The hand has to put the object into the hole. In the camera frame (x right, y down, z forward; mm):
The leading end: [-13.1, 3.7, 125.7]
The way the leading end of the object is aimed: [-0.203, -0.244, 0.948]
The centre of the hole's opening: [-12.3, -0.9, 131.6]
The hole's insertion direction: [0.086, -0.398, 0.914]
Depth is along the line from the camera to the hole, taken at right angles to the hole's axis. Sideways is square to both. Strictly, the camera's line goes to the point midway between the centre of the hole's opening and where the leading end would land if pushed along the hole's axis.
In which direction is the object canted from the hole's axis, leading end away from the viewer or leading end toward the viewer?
Away
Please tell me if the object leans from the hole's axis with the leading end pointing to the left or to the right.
Left
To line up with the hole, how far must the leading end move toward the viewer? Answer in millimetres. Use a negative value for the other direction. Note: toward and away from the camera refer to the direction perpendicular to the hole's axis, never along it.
2
